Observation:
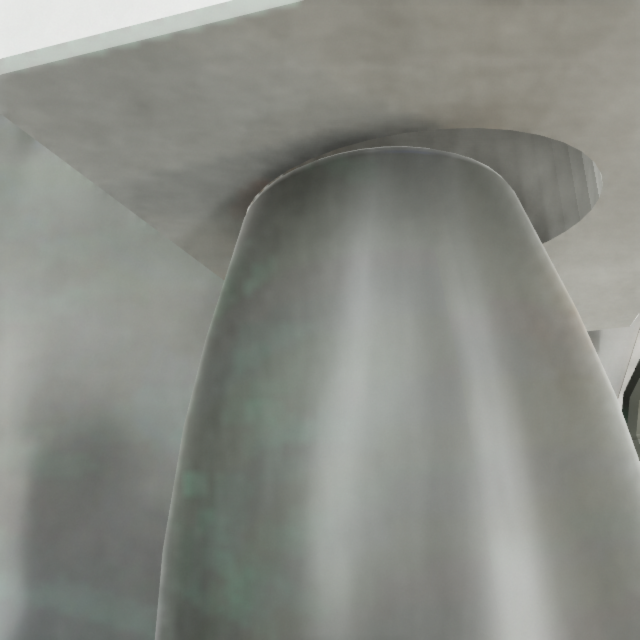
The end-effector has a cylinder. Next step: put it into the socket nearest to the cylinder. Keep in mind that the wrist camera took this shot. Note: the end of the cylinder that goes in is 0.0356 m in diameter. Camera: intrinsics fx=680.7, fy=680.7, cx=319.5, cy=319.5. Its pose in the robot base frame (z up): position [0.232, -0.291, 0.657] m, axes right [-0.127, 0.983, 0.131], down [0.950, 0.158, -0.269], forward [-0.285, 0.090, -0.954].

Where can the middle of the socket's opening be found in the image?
(418, 220)

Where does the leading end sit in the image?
(377, 212)

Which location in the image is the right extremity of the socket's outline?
(597, 201)

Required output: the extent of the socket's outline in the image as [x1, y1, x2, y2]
[244, 128, 601, 277]

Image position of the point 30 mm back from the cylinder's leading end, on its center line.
(404, 544)

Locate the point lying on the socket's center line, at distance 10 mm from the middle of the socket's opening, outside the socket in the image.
(427, 309)

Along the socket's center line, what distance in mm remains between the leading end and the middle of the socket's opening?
2.5 mm

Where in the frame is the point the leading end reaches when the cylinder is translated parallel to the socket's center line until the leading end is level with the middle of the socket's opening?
(375, 188)

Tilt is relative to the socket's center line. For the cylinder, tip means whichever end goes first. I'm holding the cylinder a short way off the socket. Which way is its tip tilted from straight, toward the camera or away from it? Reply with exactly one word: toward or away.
away

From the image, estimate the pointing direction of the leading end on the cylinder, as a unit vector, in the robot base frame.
[-0.98, -0.16, -0.07]

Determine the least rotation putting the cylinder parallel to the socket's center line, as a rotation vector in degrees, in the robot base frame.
[-1, 4, 1]

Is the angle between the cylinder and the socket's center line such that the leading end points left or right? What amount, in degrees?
0 degrees

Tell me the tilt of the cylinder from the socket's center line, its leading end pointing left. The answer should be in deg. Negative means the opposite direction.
0

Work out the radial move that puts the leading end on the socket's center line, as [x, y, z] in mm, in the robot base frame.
[-1.2, 6.2, -7.6]

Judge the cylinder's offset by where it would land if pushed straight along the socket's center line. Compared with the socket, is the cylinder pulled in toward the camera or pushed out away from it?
Pulled in

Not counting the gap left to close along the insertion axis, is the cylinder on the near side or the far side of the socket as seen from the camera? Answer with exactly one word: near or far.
near
